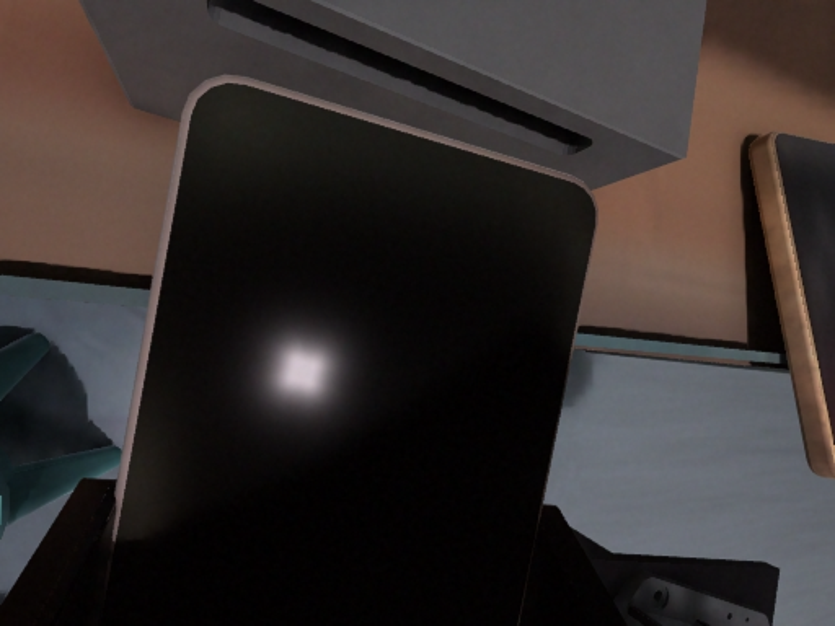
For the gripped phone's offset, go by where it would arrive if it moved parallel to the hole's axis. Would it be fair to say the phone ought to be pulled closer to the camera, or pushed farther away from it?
pushed
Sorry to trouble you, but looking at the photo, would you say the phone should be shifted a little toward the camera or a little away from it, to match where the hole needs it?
away
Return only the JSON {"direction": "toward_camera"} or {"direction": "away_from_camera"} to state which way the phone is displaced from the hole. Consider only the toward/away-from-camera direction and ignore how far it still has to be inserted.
{"direction": "toward_camera"}
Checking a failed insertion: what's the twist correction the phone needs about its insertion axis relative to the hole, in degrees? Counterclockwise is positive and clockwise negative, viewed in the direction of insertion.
-5.0°
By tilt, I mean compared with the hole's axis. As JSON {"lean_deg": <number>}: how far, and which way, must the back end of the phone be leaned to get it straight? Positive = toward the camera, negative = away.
{"lean_deg": 5.3}
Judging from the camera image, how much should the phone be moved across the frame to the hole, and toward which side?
0.8 mm toward the left
